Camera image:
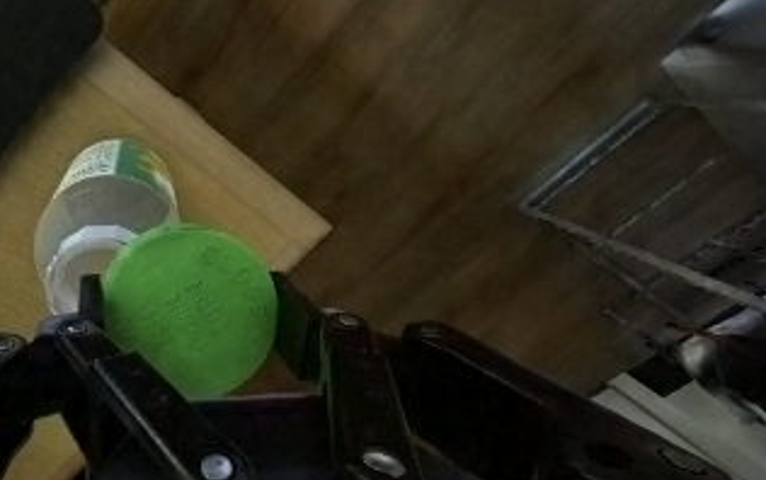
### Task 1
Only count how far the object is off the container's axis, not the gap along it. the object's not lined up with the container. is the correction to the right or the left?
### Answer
to the left
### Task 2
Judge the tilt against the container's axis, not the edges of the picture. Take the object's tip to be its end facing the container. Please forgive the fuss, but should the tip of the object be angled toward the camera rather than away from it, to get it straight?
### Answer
Yes
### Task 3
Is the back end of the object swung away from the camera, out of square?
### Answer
No
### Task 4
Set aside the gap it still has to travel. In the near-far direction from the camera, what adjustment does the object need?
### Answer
Move it farther from the camera.
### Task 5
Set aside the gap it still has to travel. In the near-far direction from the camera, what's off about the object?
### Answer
It's too near the camera.
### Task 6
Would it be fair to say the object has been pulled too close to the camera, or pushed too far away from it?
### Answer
pulled
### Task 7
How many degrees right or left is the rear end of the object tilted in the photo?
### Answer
6° right.
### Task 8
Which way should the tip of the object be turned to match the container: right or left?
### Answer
Right
